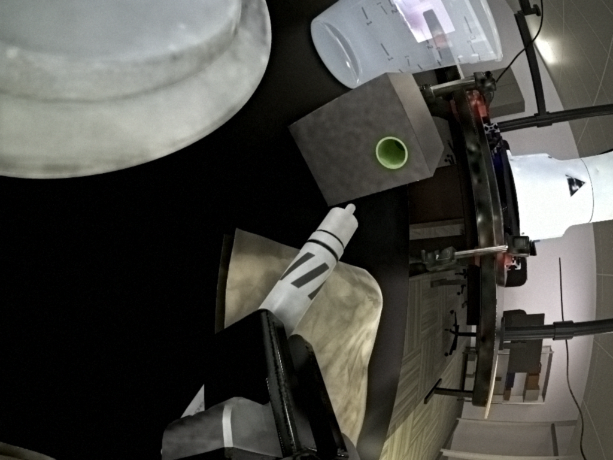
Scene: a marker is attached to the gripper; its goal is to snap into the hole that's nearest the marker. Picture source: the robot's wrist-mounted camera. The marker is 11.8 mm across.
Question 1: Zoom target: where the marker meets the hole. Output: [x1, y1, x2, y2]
[210, 90, 430, 310]
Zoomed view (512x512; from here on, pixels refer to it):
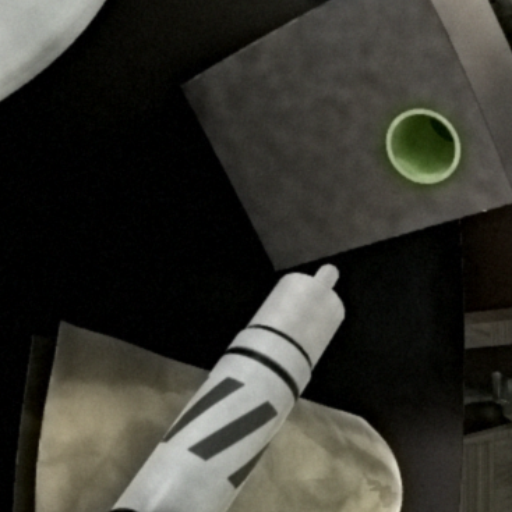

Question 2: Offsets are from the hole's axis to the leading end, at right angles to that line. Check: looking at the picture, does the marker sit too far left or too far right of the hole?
Too far left

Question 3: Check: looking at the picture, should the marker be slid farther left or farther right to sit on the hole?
Farther right

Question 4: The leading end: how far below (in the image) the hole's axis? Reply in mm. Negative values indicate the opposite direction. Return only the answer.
12

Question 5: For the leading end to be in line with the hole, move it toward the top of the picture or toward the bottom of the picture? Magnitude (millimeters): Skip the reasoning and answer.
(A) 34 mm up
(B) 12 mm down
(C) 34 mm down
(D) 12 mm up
D

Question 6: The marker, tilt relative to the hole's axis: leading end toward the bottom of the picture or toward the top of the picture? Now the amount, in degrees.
Up, 18 degrees
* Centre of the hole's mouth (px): (422, 146)
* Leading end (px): (332, 267)
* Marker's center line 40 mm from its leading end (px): (189, 482)
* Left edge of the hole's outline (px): (390, 139)
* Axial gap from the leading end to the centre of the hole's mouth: 31 mm
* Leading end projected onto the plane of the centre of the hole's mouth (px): (396, 199)
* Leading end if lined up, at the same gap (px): (362, 203)
